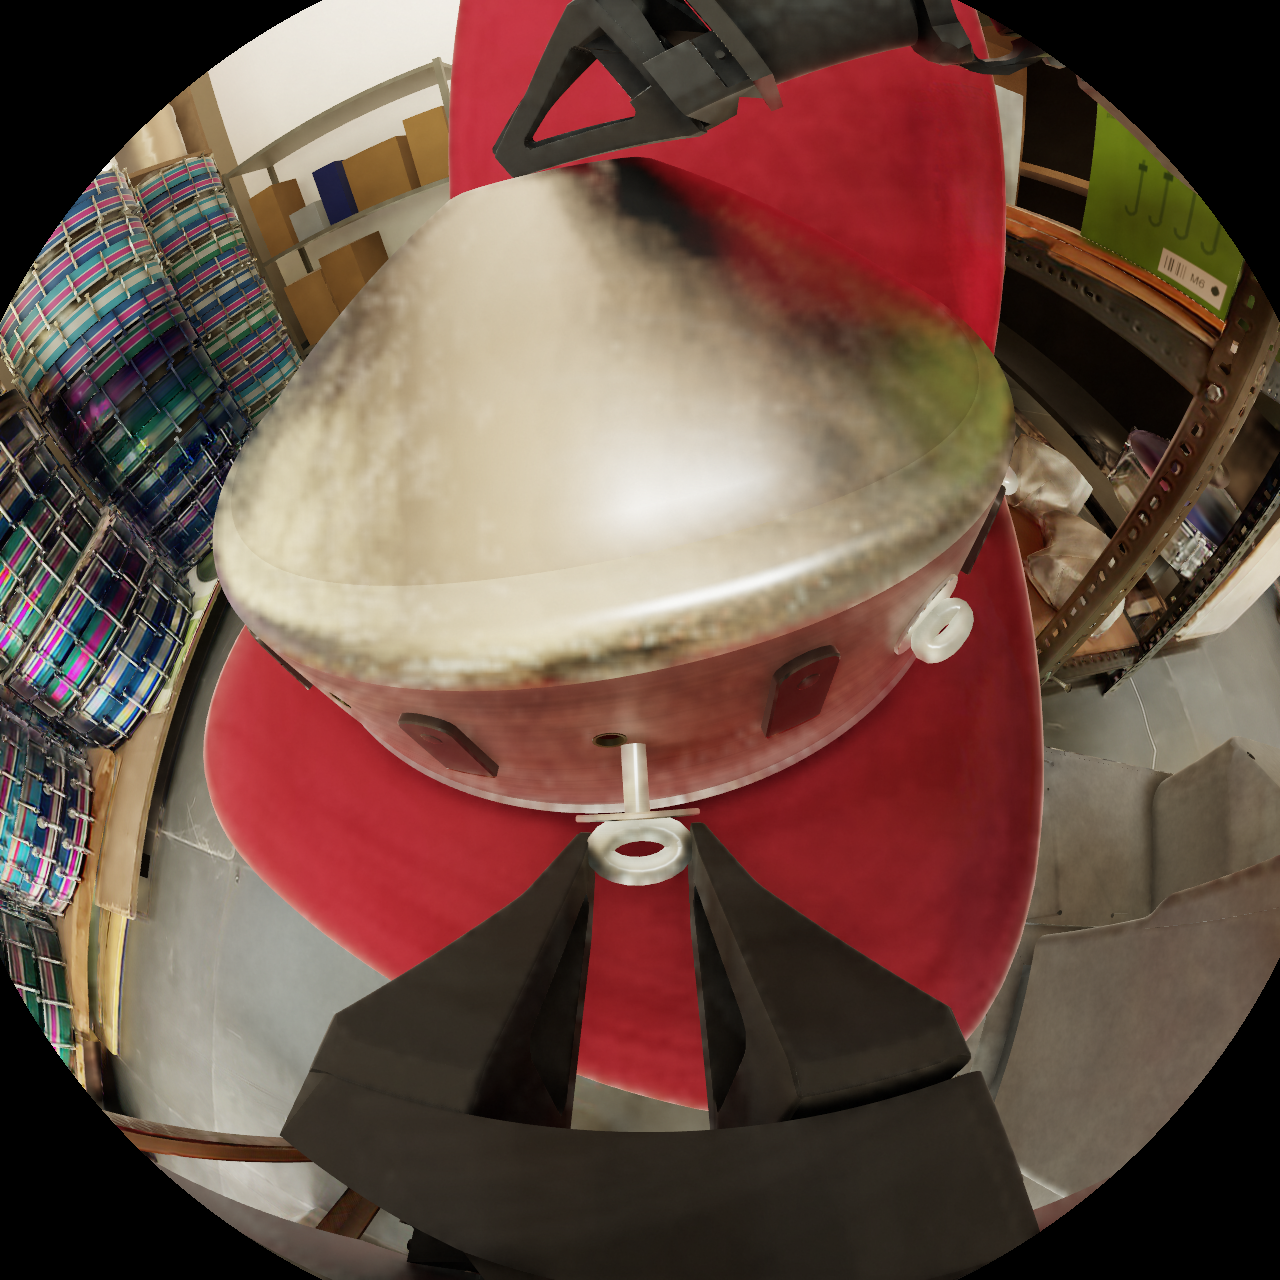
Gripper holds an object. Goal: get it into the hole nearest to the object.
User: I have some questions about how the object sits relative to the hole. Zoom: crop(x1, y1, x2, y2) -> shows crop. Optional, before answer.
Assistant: crop(540, 730, 710, 900)
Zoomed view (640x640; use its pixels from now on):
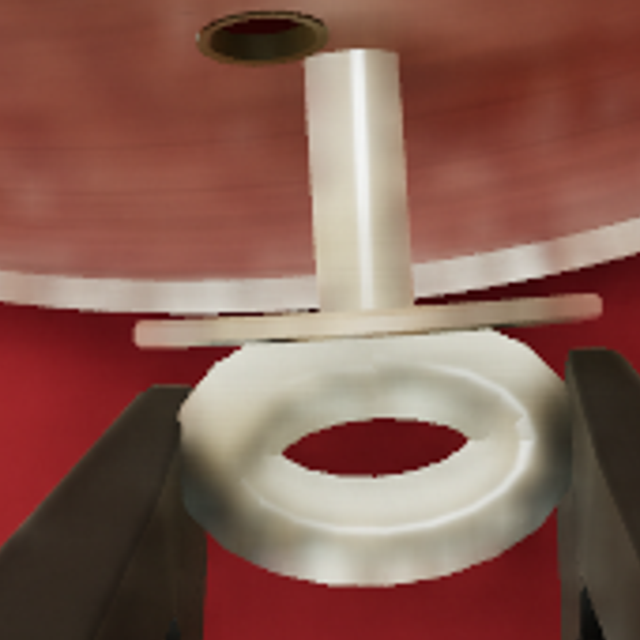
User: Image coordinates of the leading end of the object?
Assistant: [350, 57]
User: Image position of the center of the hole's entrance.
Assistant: [262, 42]
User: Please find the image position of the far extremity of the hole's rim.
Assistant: [265, 61]
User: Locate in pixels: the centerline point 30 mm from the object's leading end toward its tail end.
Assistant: [383, 557]
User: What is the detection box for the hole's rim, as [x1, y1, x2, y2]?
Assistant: [210, 21, 315, 62]
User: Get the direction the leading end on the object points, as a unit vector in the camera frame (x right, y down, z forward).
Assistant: [-0.06, -0.94, 0.34]
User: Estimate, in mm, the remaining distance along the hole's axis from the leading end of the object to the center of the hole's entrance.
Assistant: 1 mm
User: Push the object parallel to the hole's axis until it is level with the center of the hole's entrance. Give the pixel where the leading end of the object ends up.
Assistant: [349, 39]
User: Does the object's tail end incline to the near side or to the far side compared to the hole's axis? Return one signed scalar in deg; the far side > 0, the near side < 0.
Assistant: +14
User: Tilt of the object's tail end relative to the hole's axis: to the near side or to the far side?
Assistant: Far side
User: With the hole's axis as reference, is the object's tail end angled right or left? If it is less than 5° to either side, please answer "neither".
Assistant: neither
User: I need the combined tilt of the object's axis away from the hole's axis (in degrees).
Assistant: 14°
